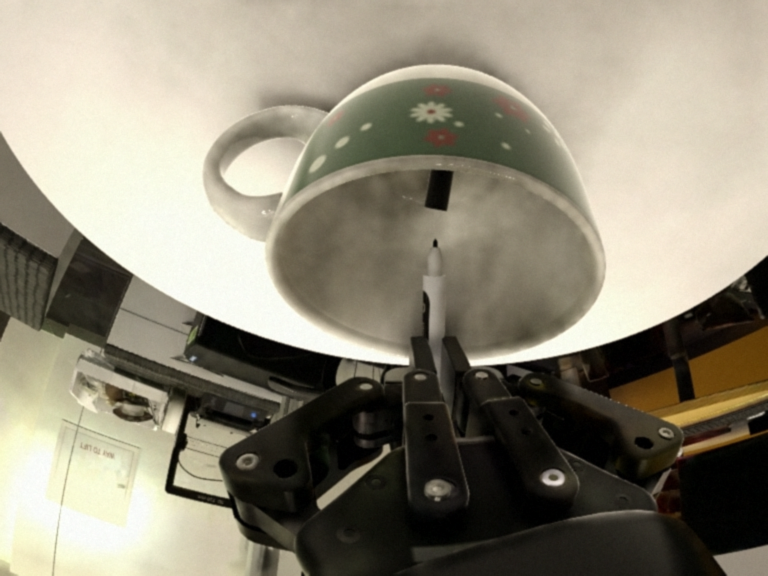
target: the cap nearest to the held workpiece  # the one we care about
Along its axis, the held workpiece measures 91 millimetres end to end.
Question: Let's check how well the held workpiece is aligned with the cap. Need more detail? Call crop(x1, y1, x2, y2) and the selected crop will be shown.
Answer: crop(370, 190, 490, 310)
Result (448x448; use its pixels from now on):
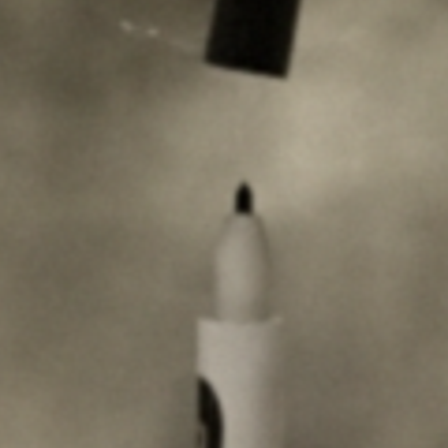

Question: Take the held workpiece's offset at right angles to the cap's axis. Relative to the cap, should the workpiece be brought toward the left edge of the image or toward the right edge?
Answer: It should be brought toward the left edge.

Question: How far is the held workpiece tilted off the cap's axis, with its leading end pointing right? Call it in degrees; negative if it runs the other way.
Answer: -10

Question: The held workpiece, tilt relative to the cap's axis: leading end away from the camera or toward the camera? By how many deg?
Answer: Away, 4°
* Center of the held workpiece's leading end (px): (244, 179)
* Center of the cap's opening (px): (244, 72)
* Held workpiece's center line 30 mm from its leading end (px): (238, 439)
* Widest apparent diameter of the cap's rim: 65 px
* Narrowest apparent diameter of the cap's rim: 1 px
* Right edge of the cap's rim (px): (276, 78)
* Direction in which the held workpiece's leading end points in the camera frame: [0.01, -0.99, -0.12]
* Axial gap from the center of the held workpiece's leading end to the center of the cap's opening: 12.1 mm
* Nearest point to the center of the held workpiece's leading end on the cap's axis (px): (225, 176)
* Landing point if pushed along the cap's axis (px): (263, 76)
